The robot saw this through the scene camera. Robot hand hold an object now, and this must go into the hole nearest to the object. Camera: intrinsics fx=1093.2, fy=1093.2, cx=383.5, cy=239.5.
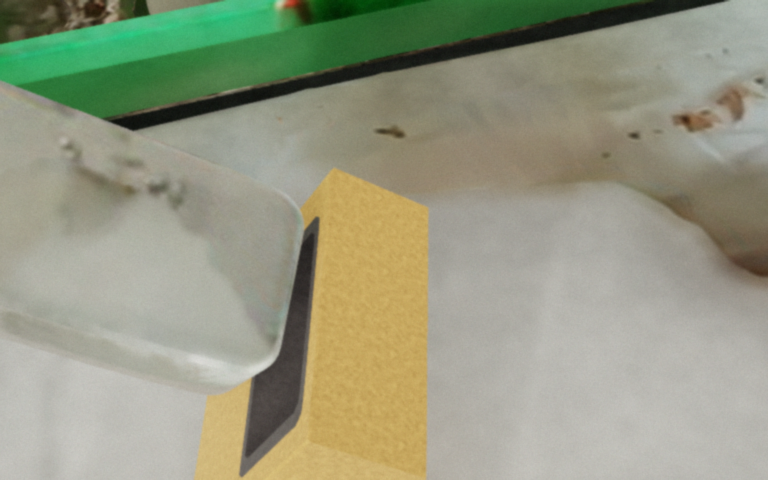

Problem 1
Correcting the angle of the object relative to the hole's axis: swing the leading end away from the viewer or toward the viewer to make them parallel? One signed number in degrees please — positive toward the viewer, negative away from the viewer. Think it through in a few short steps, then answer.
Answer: If it were straight, the object would be seen about 73° from end-on
It's seen about 72° from end-on
Its back end leans 73 - 72 = 1° toward the viewer, so its leading end points away from the viewer
Answer: 1
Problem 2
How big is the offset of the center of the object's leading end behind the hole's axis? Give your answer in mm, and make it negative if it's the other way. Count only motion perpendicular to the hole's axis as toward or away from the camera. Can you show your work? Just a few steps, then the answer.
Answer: Leading end at x=273, y=301, hole at x=280, y=341
Gap along the axis ≈ 3.8 mm
Pushed straight in, it lands at x=287, y=306
Its miss has a component of 5.3 px away from the viewer
Scale that way ≈ 1.26 px/mm
Offset = 5.3 / 1.26 = 4.2 mm
Answer: 4.2
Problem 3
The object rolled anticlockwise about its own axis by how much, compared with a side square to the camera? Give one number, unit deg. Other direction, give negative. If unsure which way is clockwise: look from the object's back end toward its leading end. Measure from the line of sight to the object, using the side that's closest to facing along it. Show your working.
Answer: Across its leading end, its midline runs from x=258, y=377 to x=288, y=231
Square to the camera, that would run from x=246, y=378 to x=300, y=226
So it's rolled about 24° anticlockwise
Answer: 24
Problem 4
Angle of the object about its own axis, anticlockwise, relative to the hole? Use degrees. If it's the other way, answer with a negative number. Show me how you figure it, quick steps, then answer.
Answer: Across its leading end, its midline runs from x=258, y=377 to x=288, y=231
Matched to the hole, that would run from x=267, y=370 to x=280, y=239
So it's rolled about 14° clockwise
Answer: -14
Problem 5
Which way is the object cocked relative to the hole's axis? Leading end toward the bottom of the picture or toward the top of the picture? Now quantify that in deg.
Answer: 1° up
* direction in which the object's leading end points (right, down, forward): [0.86, 0.33, 0.38]
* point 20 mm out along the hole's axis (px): x=206, y=315
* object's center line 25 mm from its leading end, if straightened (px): x=180, y=268
